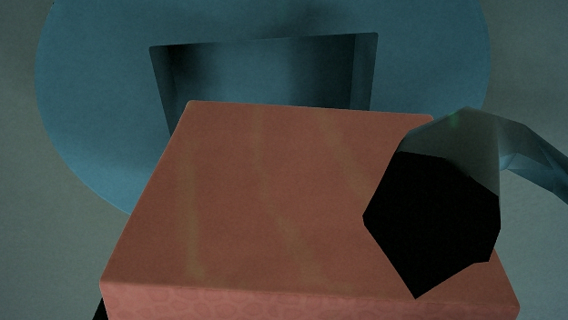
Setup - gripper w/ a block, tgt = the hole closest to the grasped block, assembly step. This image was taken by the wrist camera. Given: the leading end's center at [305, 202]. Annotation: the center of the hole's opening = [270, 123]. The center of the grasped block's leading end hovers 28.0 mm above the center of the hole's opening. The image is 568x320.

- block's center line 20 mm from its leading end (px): [303, 253]
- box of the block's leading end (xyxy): [187, 98, 437, 286]
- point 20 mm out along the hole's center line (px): [275, 172]
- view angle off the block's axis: 38°
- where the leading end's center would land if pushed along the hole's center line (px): [294, 132]

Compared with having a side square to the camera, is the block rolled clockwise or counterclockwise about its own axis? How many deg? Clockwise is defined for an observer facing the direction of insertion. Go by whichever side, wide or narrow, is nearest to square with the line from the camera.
1° clockwise

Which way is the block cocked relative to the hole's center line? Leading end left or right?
right

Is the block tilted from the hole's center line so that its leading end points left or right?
right

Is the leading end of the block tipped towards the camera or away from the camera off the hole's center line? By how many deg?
15° away

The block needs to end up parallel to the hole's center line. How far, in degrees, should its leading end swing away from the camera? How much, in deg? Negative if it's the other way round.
-15

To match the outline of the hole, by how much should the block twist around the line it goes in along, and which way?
Anticlockwise, 3°.

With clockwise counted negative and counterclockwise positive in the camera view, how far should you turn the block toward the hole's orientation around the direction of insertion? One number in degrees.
+3°

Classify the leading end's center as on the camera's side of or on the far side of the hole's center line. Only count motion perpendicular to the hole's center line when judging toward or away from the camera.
far side

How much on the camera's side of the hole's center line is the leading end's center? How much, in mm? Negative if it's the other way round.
-5.1
